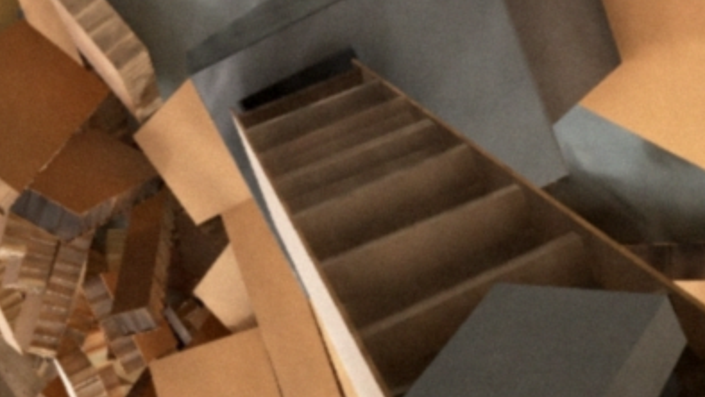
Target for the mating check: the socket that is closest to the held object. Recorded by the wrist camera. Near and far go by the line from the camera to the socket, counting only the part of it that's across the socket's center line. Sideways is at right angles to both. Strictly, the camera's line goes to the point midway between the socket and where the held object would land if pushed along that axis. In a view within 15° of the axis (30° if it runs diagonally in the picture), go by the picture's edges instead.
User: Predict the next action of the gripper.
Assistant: Swing the held object's tail end 4° to the left, pivoting on its leading end. Turn it 6° anticlockwise, as seen from its tail end. Move the held object 3.2 mm to the right. Then guide it straight in.
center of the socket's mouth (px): (324, 128)
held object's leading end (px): (313, 142)
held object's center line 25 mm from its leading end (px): (344, 182)
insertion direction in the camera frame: [-0.10, -0.33, 0.94]
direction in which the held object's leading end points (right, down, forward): [-0.16, -0.29, 0.94]
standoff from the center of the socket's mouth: 4.8 mm
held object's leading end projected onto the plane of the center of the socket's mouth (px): (309, 134)
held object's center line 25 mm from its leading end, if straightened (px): (336, 188)
